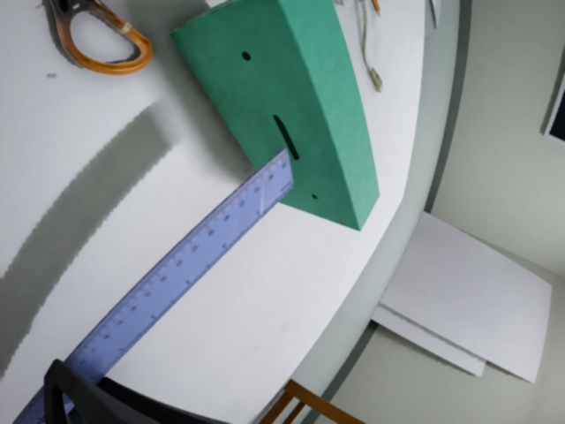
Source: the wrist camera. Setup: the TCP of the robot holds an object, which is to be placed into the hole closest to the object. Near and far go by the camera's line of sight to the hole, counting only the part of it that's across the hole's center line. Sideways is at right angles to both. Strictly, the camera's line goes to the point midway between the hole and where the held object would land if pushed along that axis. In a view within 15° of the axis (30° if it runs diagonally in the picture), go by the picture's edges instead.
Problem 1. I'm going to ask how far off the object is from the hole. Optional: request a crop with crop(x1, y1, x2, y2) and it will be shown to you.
crop(160, 60, 460, 360)
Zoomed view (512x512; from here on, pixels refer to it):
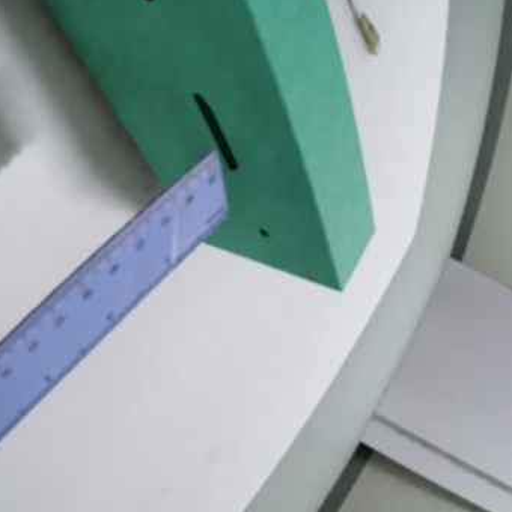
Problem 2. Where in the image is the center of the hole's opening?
[218, 134]
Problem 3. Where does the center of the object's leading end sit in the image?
[223, 182]
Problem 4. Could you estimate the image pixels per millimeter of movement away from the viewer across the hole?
1.6
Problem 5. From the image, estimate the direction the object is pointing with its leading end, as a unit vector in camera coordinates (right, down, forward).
[0.66, -0.66, 0.36]
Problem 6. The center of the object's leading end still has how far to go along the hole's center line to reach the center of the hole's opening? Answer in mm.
12.4 mm
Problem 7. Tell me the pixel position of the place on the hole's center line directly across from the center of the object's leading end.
[196, 160]
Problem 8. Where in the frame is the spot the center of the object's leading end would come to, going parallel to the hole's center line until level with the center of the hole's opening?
[243, 156]
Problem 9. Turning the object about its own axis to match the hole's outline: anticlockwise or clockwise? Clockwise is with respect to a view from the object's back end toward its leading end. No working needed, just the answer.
anticlockwise
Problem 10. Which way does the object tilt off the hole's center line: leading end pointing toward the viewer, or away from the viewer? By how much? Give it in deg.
1° away
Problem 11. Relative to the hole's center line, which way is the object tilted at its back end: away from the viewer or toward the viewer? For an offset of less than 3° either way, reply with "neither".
neither
